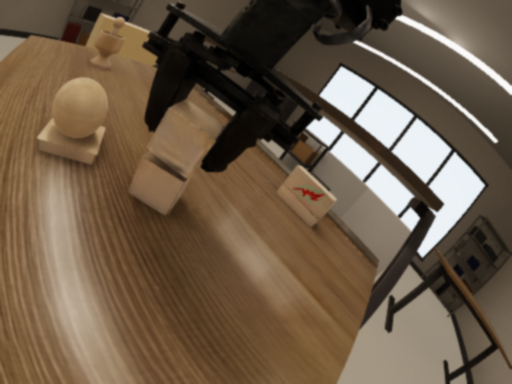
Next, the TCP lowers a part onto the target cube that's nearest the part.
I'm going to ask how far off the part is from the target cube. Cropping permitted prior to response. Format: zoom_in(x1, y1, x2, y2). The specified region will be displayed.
zoom_in(120, 90, 250, 220)
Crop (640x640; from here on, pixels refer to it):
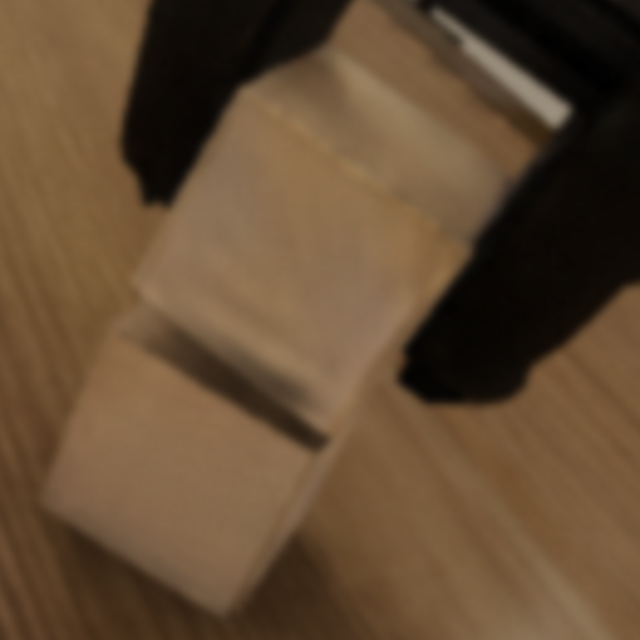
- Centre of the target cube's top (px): (255, 347)
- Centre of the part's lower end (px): (272, 315)
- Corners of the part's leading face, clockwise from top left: (116, 286), (225, 210), (404, 341), (333, 444)
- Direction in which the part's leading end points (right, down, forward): [-0.63, 0.65, 0.43]
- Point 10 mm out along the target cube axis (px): (286, 283)
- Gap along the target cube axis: 5 mm
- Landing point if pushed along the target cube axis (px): (255, 349)

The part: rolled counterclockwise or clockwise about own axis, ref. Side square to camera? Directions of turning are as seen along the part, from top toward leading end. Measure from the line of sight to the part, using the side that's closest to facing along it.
Clockwise

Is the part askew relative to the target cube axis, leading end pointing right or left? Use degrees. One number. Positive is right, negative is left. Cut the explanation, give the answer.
-5

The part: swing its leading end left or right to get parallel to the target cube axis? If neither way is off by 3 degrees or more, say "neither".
Right

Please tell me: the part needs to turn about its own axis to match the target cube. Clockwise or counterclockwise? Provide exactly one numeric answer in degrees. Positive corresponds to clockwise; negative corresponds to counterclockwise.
1

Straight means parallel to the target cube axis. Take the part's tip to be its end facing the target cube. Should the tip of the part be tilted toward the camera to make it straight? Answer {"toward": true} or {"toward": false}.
{"toward": true}

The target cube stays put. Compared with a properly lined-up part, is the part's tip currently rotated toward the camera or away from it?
The tip is rotated 4° away from the camera.
